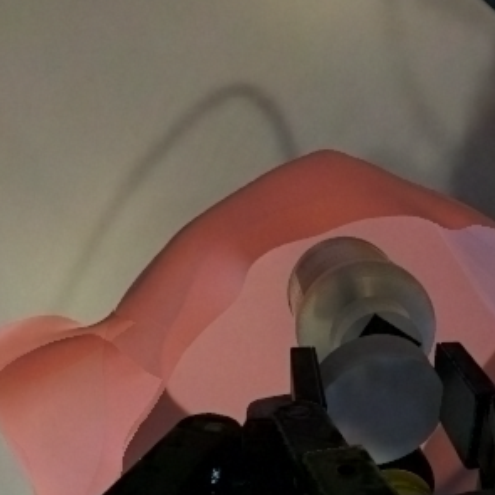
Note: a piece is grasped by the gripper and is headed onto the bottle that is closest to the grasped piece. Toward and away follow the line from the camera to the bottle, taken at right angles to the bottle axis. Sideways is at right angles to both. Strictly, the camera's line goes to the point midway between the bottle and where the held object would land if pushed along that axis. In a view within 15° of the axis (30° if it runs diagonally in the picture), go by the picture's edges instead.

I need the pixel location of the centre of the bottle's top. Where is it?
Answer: x=381, y=353

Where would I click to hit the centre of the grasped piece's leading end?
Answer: x=371, y=390

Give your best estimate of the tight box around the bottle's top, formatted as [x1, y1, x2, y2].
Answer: [338, 311, 423, 393]

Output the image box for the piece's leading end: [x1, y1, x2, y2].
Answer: [307, 334, 432, 440]

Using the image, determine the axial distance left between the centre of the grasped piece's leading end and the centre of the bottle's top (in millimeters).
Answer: 27.3

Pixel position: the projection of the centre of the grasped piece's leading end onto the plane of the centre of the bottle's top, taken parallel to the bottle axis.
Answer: x=356, y=358

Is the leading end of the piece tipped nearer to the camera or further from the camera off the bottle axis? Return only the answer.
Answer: nearer

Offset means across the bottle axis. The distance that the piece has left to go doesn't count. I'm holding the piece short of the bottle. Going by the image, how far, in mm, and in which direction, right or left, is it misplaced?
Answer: 8.5 mm, left

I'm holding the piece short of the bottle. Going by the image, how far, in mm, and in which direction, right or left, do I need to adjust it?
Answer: 8.5 mm, right

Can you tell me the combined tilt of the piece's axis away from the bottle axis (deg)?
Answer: 11
